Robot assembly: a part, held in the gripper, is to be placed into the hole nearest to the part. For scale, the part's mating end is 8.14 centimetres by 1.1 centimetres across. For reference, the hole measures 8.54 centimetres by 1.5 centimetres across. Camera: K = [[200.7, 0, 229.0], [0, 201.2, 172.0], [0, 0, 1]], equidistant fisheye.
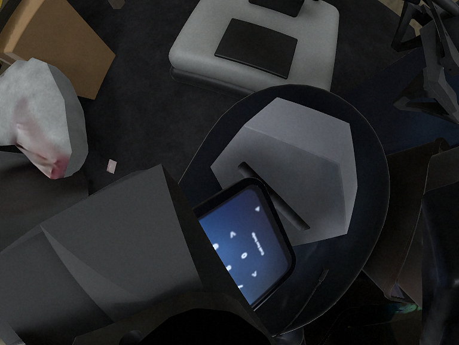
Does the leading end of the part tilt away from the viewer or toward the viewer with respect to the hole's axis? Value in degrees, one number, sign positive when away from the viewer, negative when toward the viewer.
1

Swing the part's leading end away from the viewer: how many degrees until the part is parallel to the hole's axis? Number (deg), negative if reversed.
-1

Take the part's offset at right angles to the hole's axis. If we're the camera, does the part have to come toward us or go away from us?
away from us

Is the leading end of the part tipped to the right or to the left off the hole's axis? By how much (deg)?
right, 15 degrees

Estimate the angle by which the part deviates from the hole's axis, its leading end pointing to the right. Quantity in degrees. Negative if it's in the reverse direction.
15

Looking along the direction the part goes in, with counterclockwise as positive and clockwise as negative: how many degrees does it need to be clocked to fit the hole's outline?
15°

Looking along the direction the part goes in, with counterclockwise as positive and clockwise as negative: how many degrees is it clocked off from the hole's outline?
-15°

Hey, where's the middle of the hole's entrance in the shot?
(274, 199)

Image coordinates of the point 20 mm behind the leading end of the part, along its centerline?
(258, 239)

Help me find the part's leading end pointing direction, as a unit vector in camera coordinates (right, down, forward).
[0.76, -0.43, 0.49]

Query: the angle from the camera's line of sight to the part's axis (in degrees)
57 degrees

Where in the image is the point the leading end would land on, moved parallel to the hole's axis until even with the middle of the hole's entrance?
(293, 194)

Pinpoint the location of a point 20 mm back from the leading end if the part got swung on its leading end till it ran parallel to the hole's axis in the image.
(264, 245)

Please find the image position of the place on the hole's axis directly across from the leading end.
(258, 224)
